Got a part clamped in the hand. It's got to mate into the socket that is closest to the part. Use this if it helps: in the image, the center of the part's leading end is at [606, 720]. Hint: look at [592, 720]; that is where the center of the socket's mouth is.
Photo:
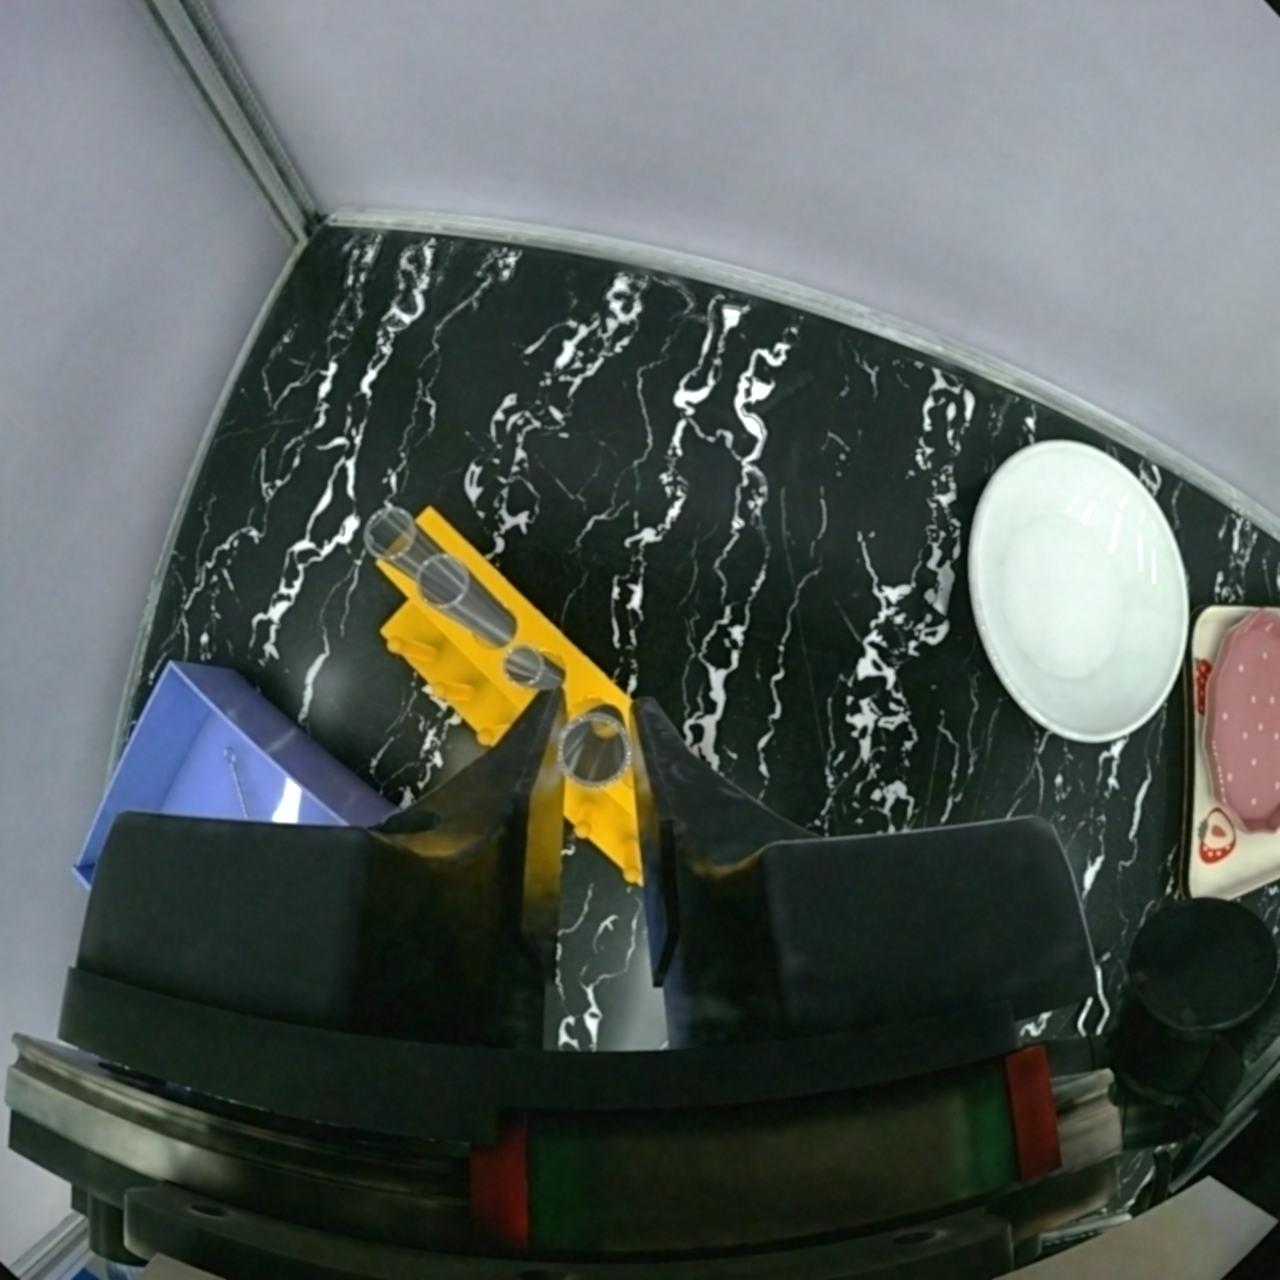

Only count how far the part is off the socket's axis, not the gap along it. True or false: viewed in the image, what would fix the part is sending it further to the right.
False
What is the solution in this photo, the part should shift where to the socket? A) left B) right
A
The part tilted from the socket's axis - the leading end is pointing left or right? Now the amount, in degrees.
0.1° right
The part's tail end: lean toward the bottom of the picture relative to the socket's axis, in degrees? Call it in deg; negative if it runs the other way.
1.1
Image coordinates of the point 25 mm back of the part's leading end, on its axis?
[605, 723]
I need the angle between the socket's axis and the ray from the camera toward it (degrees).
2.4
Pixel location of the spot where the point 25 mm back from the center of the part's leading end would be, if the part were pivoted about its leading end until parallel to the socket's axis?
[605, 722]
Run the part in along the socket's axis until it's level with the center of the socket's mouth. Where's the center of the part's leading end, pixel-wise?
[607, 719]
